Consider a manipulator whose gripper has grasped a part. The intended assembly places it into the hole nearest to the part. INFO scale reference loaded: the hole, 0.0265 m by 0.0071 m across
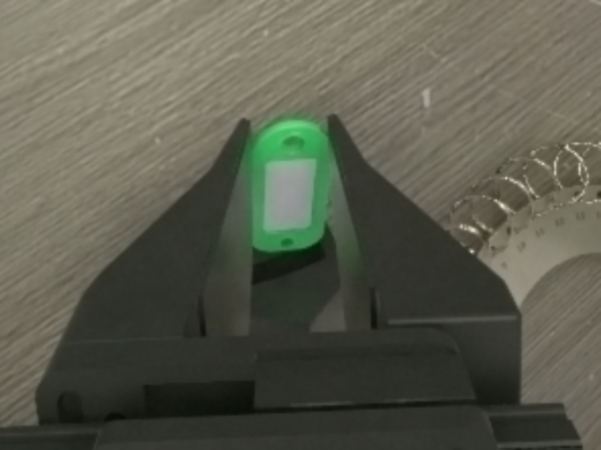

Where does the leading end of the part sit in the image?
(285, 247)
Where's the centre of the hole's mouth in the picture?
(284, 264)
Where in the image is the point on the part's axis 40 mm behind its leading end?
(291, 150)
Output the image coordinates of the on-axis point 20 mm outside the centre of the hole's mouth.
(280, 220)
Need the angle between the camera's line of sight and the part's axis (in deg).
37°
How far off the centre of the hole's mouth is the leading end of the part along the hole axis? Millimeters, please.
11.7 mm
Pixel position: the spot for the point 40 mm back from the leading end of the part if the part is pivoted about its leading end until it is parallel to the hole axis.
(277, 150)
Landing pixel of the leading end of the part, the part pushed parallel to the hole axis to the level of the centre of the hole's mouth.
(287, 272)
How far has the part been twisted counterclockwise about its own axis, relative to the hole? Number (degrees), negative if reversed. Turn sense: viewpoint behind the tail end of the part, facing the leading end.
-12
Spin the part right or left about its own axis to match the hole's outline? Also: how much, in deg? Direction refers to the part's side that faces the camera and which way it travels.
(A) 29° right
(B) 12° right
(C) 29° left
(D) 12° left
B
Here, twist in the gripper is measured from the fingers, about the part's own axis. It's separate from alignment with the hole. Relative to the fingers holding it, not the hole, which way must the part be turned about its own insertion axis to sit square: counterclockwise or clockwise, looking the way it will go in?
Clockwise
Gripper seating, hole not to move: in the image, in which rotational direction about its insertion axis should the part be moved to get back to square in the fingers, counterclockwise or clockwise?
Clockwise
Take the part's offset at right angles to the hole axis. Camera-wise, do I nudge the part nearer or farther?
farther
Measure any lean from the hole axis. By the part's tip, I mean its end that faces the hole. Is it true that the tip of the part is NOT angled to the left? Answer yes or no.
no
